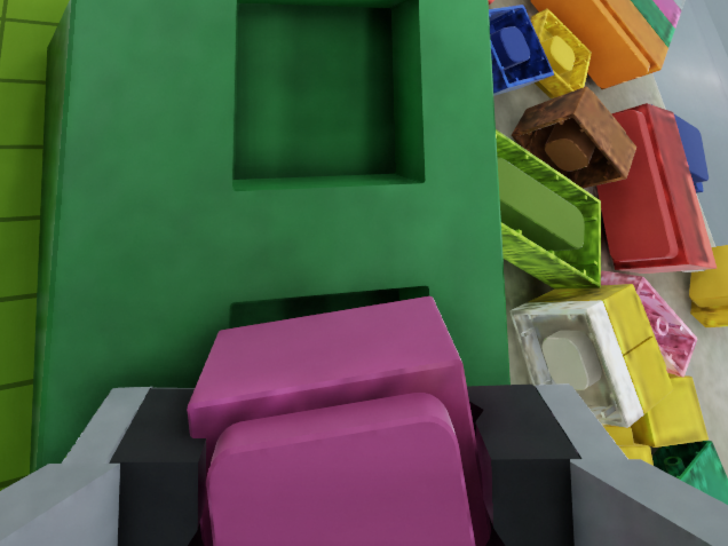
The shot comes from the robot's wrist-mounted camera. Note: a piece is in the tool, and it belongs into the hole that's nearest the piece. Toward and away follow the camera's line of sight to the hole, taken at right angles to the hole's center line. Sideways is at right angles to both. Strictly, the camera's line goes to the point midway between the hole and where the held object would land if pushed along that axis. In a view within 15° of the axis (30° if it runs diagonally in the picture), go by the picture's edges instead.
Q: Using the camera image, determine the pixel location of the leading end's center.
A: (342, 428)
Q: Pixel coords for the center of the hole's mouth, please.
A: (334, 408)
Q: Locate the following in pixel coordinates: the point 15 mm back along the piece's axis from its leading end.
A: (345, 508)
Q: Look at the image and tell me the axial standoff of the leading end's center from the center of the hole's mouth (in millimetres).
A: 6.0 mm
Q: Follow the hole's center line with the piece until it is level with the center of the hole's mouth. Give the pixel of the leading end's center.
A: (332, 407)
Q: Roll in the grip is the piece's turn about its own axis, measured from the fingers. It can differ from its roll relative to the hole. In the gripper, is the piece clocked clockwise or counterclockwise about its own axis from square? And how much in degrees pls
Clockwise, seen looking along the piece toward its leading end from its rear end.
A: Counterclockwise, 8°
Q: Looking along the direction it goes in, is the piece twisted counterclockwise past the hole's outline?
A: Yes.
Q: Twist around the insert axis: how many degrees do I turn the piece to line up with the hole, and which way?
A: 9°, clockwise
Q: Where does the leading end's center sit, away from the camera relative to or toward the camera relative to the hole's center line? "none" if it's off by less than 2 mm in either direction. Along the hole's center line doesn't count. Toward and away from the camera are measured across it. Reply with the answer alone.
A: none
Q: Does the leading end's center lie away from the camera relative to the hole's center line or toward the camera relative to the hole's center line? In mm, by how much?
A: Toward, 0.3 mm
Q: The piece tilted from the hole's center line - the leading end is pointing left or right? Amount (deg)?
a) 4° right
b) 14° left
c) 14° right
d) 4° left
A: c
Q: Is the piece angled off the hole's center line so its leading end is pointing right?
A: Yes
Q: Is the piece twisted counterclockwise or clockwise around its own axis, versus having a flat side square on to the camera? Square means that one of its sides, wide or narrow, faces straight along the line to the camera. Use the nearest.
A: Counterclockwise
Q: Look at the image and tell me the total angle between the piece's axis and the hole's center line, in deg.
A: 14°
